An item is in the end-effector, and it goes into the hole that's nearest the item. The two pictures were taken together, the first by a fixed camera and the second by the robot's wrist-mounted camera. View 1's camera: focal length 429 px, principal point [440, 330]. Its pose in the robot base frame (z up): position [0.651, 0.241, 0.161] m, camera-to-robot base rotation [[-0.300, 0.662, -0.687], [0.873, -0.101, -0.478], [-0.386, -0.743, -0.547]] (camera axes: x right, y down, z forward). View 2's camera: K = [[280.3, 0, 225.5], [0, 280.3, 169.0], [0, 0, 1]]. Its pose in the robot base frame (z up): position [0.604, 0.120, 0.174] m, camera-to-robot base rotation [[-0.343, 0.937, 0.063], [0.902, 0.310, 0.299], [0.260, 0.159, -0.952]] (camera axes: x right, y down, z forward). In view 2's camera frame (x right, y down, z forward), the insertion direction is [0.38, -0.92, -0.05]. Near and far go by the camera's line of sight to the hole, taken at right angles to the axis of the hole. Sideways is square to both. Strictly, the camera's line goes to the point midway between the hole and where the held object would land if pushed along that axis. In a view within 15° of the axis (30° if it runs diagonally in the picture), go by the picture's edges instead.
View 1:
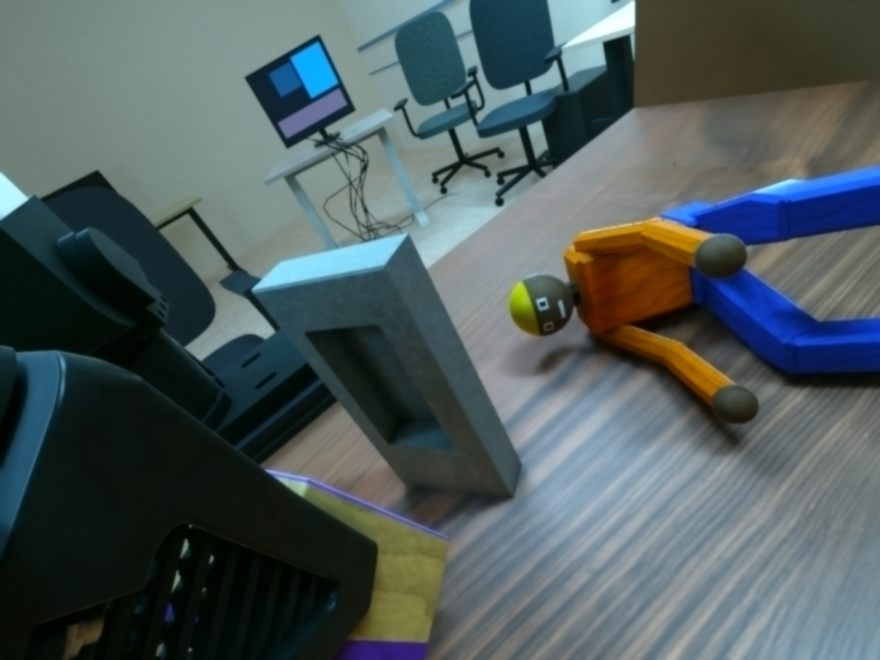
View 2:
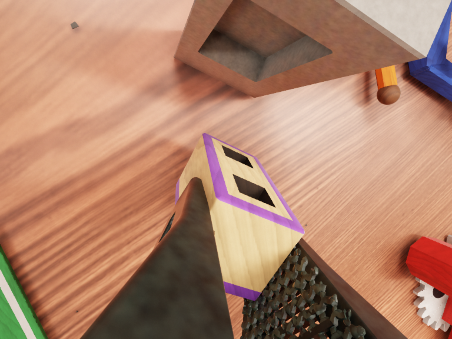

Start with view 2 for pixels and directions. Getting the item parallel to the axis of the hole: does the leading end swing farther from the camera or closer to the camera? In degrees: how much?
Farther, 15°
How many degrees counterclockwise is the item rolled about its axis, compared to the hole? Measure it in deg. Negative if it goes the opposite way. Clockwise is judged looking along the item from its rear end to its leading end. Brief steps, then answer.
Across its leading end, its midline runs from [208, 154] to [276, 185]
Matched to the hole, that would run from [208, 154] to [276, 185]
So it's rolled about 0°
So: 0
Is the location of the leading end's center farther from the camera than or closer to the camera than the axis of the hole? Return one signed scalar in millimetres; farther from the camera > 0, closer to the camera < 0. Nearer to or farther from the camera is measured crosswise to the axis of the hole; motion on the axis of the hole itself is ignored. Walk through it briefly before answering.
View 2: leading end at [244, 170], hole at [249, 52]
View 1: leading end at [350, 503], hole at [384, 394]
Let g be the gap along the axis, d the offset away from view 2's camera, and s the offset to the right in view 2
s ≈ 15.6 mm
In view 2 it looks 40.1 mm out along the axis: 0.94 g + 0.34 d - 0.02 s = 40.1
In view 1 it looks 6.3 mm across the axis (right is positive): 0.89 d + 0.45 s = 6.3
Solving: g = 43.3 mm, d = -0.8 mm
So: -0.8
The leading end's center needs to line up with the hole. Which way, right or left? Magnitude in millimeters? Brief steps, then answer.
Leading end at [244, 170], hole at [249, 52]
Gap along the axis ≈ 43.4 mm
Pushed straight in, it lands at [287, 66]
Its miss has a component of 40.5 px right
Scale that way ≈ 2.59 px/mm
Offset = 40.5 / 2.59 = 15.6 mm
So: Left, 15.6 mm
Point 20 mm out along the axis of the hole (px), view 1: [358, 440]
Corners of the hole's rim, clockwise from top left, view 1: [302, 331], [378, 324], [456, 450], [388, 444]
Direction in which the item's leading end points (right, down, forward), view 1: [0.25, -0.85, 0.47]
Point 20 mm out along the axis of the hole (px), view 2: [230, 100]
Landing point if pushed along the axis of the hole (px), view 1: [411, 384]
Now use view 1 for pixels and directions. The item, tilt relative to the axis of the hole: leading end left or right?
Left
